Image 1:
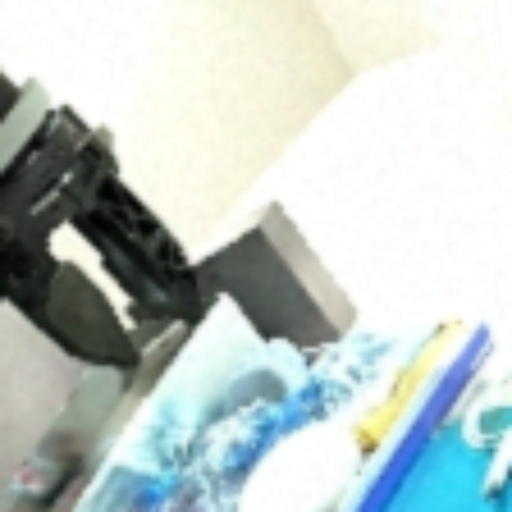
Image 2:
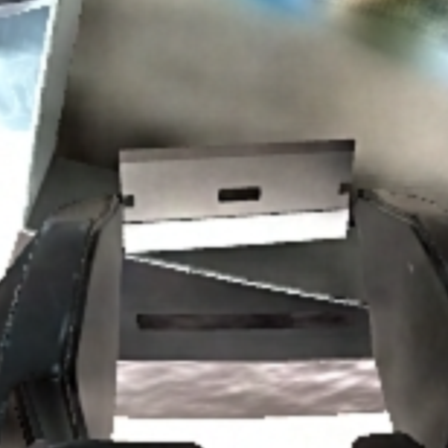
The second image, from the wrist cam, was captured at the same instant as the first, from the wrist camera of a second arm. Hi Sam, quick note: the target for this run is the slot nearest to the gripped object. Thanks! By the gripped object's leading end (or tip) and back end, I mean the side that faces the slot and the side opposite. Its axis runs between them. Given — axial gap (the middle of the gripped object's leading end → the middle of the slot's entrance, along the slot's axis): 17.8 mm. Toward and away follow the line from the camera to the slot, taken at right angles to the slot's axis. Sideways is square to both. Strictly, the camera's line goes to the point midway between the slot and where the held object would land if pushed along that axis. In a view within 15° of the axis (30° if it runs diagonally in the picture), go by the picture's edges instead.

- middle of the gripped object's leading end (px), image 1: (173, 326)
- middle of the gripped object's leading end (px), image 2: (237, 244)
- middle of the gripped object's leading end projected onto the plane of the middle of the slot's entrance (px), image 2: (235, 314)
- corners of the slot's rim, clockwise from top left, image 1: (150, 313), (216, 270), (222, 277), (156, 319)
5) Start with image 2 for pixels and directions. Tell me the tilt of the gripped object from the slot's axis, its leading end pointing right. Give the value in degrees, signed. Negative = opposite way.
-0.2
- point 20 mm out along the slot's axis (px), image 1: (164, 328)
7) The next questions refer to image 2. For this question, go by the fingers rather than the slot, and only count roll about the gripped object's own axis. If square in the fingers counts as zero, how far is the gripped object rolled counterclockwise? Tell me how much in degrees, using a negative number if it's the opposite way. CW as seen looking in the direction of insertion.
6.1
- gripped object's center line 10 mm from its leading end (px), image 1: (164, 345)
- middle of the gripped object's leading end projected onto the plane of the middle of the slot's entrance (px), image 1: (191, 296)
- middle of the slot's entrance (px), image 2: (246, 321)
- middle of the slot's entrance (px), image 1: (185, 295)
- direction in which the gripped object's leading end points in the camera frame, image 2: [0.00, 0.87, 0.49]
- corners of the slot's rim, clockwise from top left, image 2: (136, 313), (353, 310), (356, 326), (135, 329)
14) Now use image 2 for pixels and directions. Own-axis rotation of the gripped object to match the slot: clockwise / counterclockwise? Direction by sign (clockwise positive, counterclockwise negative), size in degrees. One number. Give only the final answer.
6.9
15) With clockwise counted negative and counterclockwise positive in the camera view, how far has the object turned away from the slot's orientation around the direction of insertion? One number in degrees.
+6.9°
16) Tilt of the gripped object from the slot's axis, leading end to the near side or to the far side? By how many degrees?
near side, 5.8°
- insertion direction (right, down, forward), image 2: [0.01, 0.82, 0.57]
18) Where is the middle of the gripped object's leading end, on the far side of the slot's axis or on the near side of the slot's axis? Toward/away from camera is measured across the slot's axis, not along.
far side
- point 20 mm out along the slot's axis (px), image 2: (250, 242)
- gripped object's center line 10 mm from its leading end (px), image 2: (239, 195)
